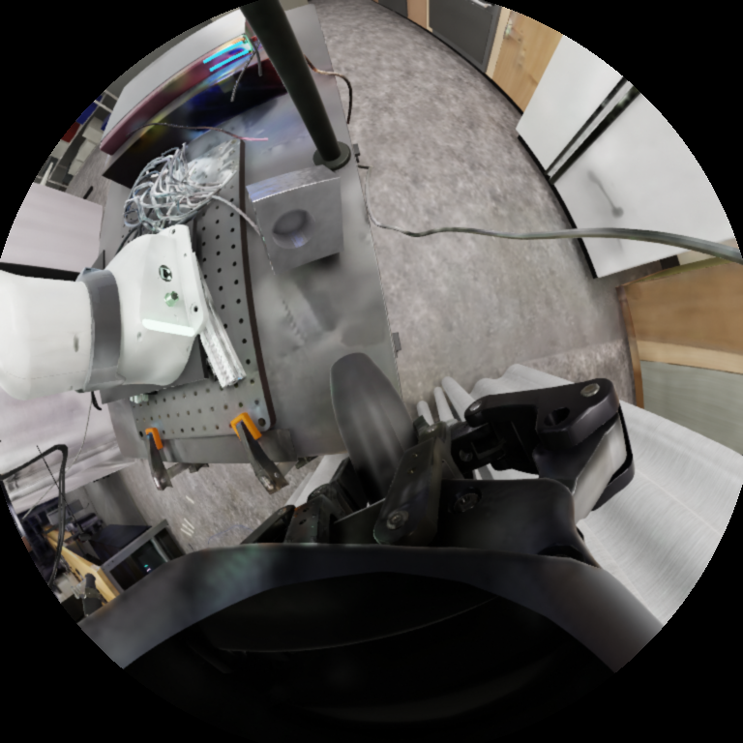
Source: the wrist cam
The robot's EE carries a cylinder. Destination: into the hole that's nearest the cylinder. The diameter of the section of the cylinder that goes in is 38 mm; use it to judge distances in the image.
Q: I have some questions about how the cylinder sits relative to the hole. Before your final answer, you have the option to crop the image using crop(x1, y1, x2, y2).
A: crop(170, 150, 530, 510)
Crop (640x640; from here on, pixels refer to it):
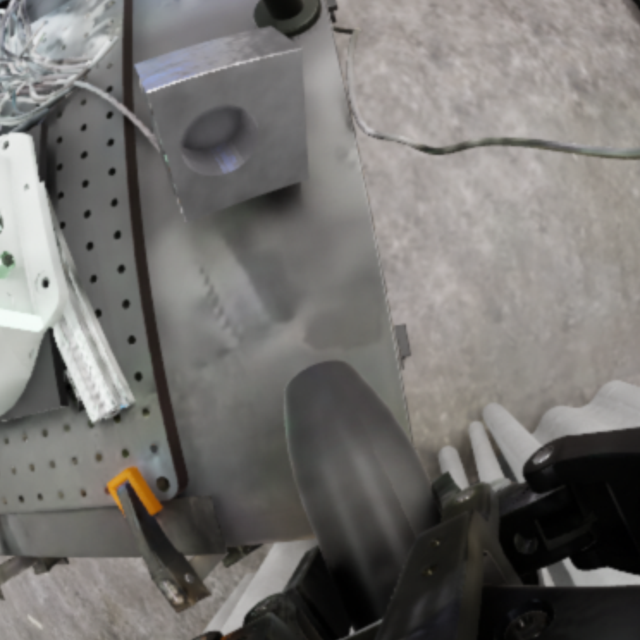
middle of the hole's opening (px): (220, 141)
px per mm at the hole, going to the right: 2.0
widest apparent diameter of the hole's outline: 82 px
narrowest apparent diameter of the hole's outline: 65 px
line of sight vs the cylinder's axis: 63°
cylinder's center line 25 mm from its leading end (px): (345, 444)
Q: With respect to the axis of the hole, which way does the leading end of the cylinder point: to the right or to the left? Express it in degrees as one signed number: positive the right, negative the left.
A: 5
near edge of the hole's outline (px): (204, 111)
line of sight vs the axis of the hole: 32°
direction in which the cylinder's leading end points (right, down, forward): [-0.38, -0.83, 0.41]
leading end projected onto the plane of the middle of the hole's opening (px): (200, 161)
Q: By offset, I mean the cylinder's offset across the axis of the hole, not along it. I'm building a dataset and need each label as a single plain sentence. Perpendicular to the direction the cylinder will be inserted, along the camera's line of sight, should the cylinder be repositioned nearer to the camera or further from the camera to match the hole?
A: It should be repositioned nearer to the camera.
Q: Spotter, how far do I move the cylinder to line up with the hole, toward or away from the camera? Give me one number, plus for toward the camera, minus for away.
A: +4.4 mm
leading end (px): (317, 379)
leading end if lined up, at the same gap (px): (350, 353)
